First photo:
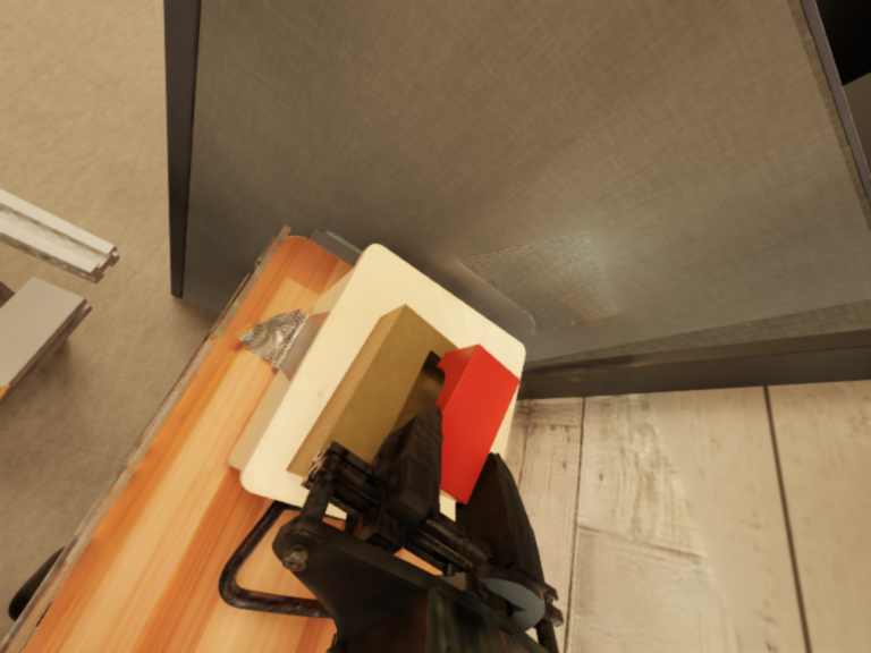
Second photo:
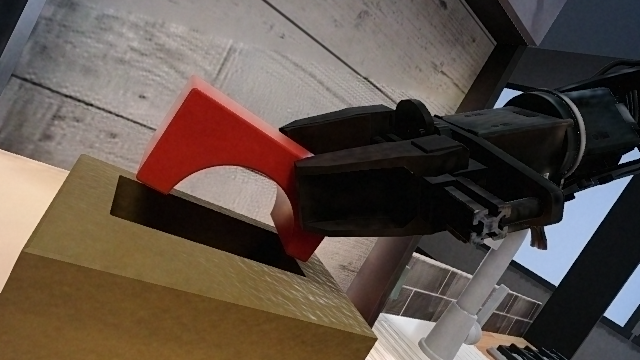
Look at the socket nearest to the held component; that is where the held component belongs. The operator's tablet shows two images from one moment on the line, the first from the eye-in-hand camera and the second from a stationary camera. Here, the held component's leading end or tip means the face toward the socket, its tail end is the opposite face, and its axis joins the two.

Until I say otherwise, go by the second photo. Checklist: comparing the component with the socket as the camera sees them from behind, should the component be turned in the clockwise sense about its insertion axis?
No
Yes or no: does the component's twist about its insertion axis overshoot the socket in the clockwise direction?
Yes
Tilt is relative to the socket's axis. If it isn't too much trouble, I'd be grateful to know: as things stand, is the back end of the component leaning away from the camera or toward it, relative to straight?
Toward
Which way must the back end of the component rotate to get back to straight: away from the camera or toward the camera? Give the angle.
Away from the camera, 2°
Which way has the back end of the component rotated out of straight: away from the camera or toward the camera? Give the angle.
Toward the camera, 2°
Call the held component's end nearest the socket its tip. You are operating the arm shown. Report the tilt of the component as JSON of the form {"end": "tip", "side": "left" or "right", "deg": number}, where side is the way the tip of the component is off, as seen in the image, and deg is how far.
{"end": "tip", "side": "left", "deg": 6}
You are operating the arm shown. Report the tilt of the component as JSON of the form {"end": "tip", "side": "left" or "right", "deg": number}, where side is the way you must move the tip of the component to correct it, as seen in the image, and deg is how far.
{"end": "tip", "side": "right", "deg": 6}
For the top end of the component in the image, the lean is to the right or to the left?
right
